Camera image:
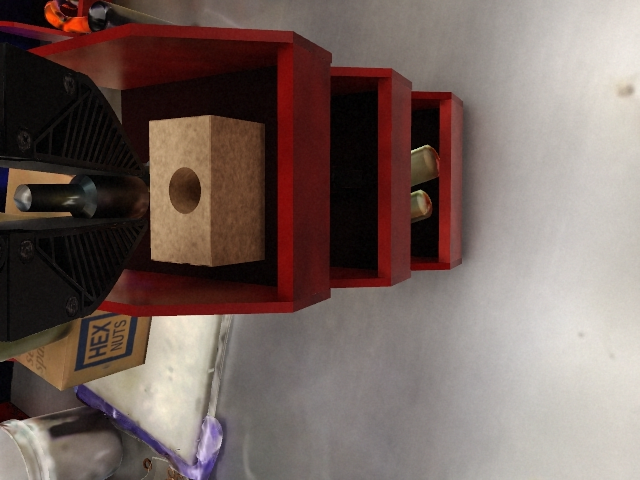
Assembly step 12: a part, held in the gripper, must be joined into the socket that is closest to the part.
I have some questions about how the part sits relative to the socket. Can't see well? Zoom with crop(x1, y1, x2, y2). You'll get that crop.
crop(0, 0, 370, 370)
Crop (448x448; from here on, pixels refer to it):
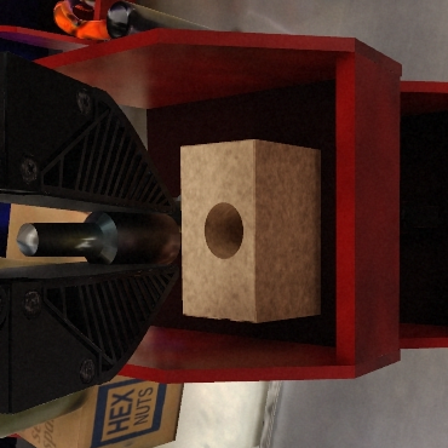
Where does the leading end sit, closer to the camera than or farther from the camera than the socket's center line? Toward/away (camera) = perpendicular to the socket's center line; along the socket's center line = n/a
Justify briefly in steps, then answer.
Leading end at (162, 239), socket at (223, 230)
Gap along the axis ≈ 27.4 mm
Pushed straight in, it lands at (233, 239)
Its miss has a component of 9.5 px closer to the camera
Scale that way ≈ 2.15 px/mm
Offset = 9.5 / 2.15 = 4.4 mm
Answer: closer
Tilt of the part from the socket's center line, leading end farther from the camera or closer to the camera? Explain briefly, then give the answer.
If it were straight, the part would be seen about 52° from end-on
It's seen about 47° from end-on
Its back end leans 52 - 47 = 5° closer to the camera, so its leading end points farther from the camera
Answer: farther
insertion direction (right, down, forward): [0.57, -0.06, 0.82]
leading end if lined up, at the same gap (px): (152, 229)
